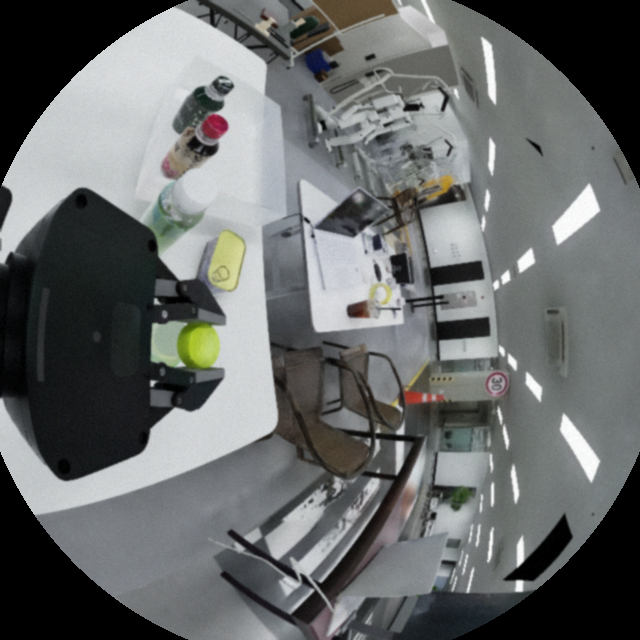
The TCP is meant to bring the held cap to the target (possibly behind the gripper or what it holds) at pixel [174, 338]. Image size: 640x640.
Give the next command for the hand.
Tilt the held cap's tail end 2.5 degrees toward the top of the picture and 14.7 degrees nearer to the camera, pivoting on its leading end. Move the held cap 6 mm toward the top of the picture and 8 mm nearer to the camera. Then push it straight on.
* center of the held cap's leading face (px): [194, 345]
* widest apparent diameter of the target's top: 37 px
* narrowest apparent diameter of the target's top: 32 px
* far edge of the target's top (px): [190, 337]
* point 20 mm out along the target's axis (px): [185, 337]
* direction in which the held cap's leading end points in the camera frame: [-0.95, 0.05, 0.32]
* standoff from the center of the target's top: 15 mm
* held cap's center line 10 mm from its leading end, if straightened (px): [201, 345]
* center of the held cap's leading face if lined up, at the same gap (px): [182, 337]
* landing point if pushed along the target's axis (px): [185, 345]
